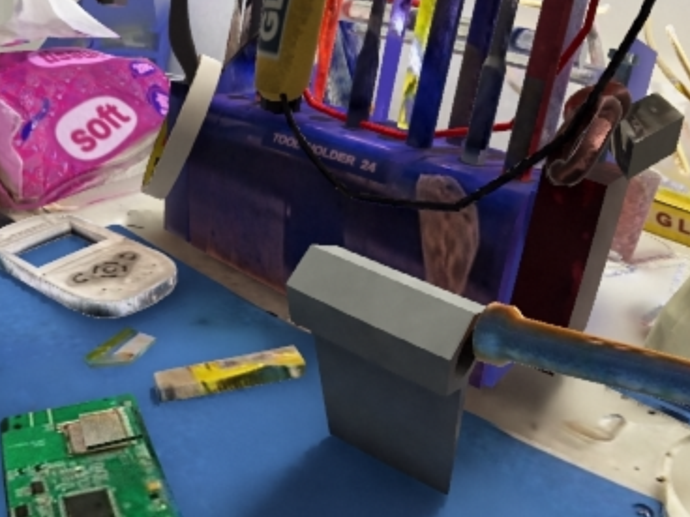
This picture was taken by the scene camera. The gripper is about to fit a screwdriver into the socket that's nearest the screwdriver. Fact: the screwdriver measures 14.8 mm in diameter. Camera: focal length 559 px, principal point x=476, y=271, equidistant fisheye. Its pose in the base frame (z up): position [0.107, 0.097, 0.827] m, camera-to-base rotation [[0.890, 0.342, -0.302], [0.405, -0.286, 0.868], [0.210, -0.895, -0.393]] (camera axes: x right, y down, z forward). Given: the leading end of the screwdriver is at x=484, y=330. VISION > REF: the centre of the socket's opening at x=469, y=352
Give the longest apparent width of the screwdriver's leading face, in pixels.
60
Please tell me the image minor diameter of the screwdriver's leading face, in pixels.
27
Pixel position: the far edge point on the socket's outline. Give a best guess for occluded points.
x=476, y=354
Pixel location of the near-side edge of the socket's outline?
x=461, y=349
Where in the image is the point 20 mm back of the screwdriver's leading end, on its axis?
x=559, y=350
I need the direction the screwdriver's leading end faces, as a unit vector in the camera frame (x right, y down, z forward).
[-0.86, -0.18, 0.47]
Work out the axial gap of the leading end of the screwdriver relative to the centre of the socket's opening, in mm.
2.3
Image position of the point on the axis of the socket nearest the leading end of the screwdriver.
x=477, y=355
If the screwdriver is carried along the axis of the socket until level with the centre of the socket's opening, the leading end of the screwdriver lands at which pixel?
x=475, y=327
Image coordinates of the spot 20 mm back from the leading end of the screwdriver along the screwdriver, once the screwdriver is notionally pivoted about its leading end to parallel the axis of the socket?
x=559, y=361
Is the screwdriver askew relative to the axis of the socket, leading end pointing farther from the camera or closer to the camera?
Farther
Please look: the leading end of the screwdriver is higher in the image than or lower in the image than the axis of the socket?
Higher
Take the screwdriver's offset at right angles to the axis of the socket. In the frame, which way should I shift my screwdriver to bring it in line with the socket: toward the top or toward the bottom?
bottom
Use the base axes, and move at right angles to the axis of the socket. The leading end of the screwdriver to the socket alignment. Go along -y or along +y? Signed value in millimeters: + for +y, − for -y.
-0.2
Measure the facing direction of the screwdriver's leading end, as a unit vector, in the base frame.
[-0.97, 0.12, -0.21]
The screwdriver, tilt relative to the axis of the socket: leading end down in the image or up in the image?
Down
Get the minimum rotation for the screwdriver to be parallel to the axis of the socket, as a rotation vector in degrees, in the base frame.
[0, 12, 7]
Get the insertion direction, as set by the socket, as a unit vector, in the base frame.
[-1.00, 0.00, 0.00]
